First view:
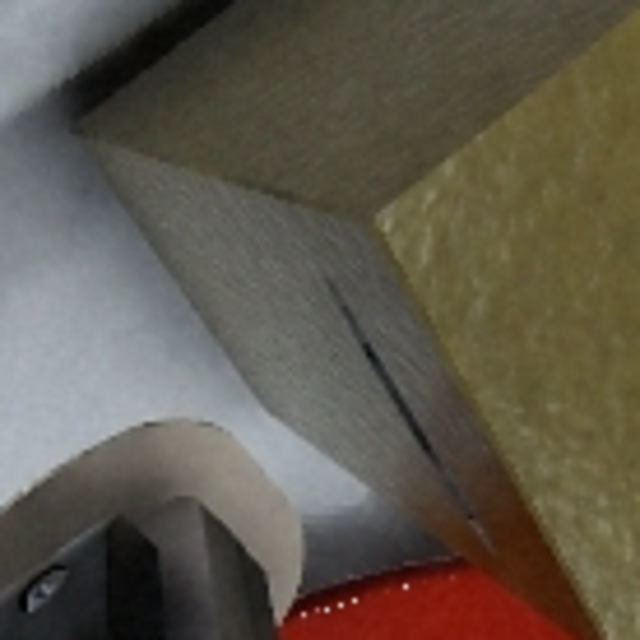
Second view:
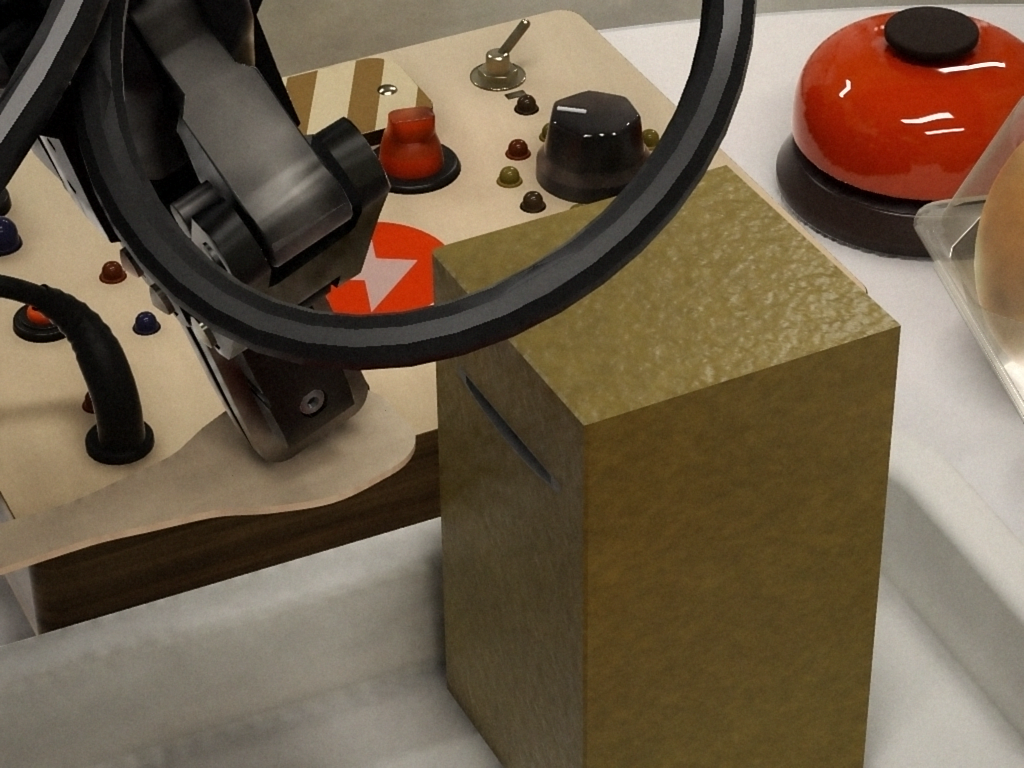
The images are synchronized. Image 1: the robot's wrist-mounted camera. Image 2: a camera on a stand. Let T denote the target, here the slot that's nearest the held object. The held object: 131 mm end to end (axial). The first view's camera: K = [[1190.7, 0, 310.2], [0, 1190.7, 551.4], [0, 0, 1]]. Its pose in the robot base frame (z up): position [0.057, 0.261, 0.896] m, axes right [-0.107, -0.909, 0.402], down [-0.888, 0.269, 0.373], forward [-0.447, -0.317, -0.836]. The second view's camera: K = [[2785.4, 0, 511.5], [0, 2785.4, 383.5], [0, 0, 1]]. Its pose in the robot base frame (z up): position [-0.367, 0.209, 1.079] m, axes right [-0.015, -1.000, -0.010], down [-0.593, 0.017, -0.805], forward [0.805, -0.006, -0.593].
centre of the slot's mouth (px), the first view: (413, 425)
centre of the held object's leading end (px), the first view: (264, 471)
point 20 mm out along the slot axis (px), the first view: (268, 543)
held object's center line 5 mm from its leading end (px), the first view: (227, 506)
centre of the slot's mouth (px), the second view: (507, 432)
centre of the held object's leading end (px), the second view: (399, 416)
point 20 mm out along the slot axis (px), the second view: (401, 466)
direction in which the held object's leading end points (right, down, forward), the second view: [0.86, -0.27, 0.42]
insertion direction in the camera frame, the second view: [0.89, -0.27, 0.36]
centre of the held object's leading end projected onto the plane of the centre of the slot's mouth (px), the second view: (484, 390)
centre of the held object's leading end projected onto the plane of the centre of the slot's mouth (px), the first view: (389, 370)
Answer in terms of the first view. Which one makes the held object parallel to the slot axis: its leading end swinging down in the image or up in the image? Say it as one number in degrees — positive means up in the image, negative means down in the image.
-4
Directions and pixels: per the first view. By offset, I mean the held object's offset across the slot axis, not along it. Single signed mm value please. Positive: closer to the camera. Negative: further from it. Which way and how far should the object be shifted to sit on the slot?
-7
